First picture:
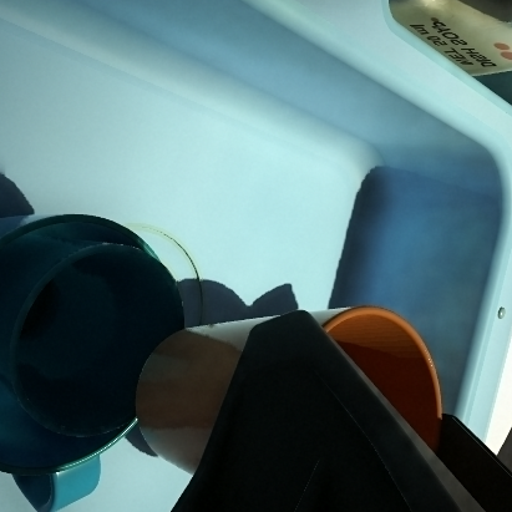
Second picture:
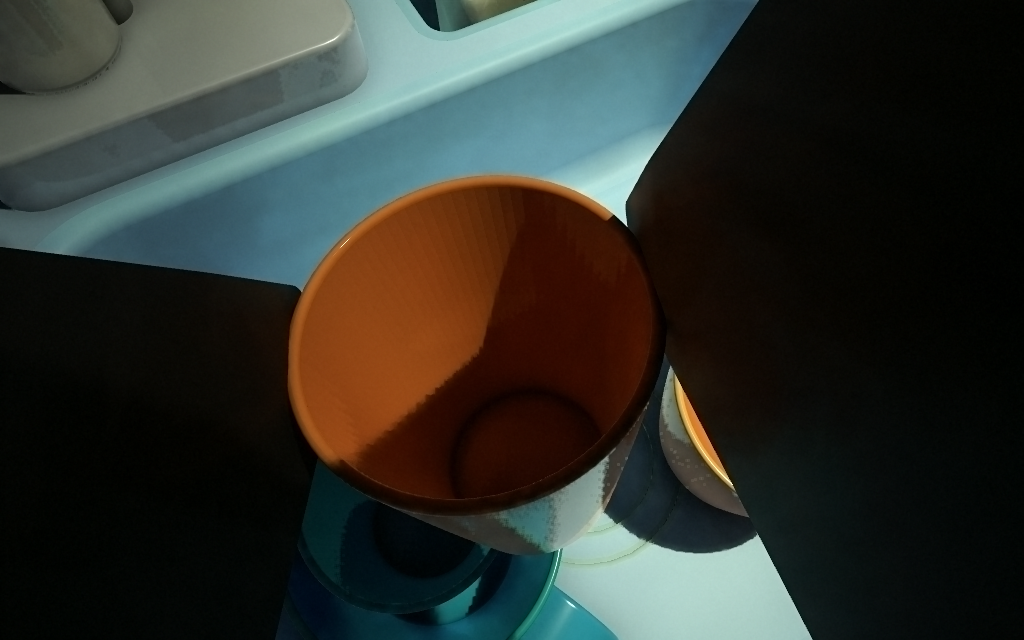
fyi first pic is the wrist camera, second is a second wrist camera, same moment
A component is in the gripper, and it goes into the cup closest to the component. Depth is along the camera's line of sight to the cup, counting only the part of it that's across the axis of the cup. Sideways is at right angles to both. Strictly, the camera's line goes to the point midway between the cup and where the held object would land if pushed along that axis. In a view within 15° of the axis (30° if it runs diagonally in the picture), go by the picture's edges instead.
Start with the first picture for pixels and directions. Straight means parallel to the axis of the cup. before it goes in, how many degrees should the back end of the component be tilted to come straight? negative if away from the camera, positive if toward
-9°

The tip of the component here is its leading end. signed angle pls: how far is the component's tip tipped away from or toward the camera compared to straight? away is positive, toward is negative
+9°

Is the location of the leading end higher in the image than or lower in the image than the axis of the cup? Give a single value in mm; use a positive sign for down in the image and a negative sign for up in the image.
2.2

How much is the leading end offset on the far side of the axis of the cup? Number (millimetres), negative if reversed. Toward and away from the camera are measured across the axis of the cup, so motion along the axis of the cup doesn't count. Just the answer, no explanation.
23.0

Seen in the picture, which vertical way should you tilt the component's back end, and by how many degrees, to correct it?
Down, 9°

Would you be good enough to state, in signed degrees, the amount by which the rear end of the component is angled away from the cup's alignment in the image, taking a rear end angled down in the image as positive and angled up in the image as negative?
-9°
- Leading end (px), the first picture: [193, 395]
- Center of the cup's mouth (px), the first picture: [106, 341]
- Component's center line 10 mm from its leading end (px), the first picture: [220, 399]
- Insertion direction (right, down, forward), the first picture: [-0.71, -0.16, 0.69]
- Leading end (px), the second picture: [529, 467]
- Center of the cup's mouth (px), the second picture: [403, 491]
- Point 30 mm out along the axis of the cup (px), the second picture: [377, 459]
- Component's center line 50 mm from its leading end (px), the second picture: [473, 329]
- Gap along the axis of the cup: 6.4 mm
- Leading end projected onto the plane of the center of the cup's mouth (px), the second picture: [527, 473]
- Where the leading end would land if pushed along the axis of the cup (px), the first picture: [175, 386]

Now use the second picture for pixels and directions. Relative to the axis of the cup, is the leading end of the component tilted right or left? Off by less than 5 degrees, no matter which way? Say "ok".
Right

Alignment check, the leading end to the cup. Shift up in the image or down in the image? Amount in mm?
Down, 3.4 mm

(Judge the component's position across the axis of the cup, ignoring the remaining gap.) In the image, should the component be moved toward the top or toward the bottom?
Bottom
